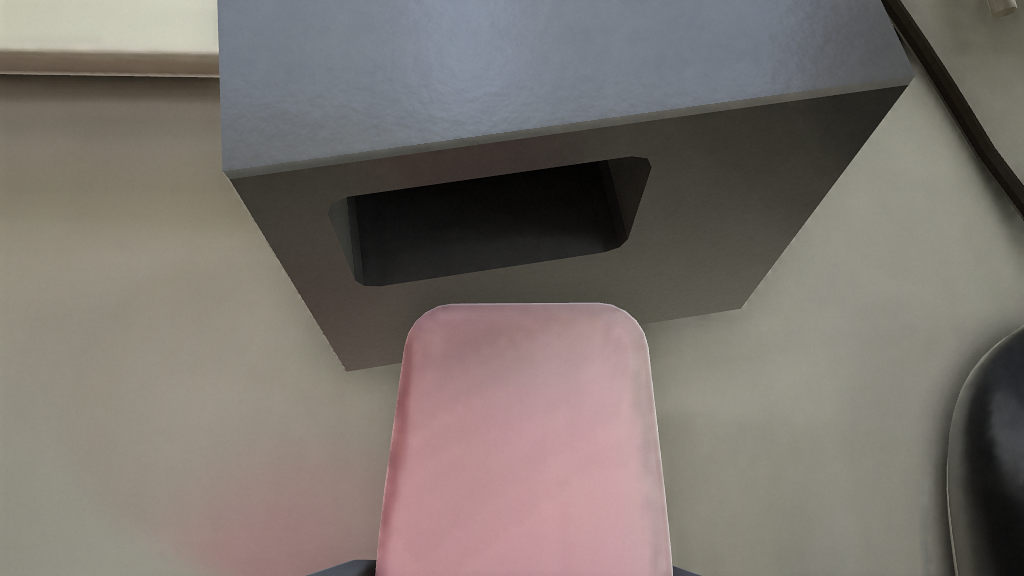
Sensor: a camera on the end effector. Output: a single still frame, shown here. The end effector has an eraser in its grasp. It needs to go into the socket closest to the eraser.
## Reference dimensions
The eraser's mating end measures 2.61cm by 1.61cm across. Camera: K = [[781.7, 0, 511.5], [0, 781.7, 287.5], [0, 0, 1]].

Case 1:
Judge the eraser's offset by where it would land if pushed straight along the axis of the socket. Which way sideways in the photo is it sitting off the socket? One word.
right

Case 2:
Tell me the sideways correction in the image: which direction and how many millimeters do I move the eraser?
Left, 2 mm

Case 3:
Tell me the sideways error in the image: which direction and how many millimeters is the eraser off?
Right, 2 mm

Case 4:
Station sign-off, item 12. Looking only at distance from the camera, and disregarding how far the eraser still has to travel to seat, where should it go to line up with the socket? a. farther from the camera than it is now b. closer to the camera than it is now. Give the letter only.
b

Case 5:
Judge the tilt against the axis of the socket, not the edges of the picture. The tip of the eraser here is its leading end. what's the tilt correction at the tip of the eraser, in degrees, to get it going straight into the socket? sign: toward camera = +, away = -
-10°

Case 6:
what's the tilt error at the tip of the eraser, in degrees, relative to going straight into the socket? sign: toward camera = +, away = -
+10°

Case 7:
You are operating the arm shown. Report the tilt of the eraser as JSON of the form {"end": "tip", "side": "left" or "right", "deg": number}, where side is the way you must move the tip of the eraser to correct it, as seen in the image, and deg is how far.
{"end": "tip", "side": "left", "deg": 11}

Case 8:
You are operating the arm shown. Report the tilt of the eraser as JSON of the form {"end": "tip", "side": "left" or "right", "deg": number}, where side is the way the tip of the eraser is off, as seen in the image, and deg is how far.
{"end": "tip", "side": "right", "deg": 11}

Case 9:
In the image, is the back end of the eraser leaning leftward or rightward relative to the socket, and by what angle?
Leftward, 11°
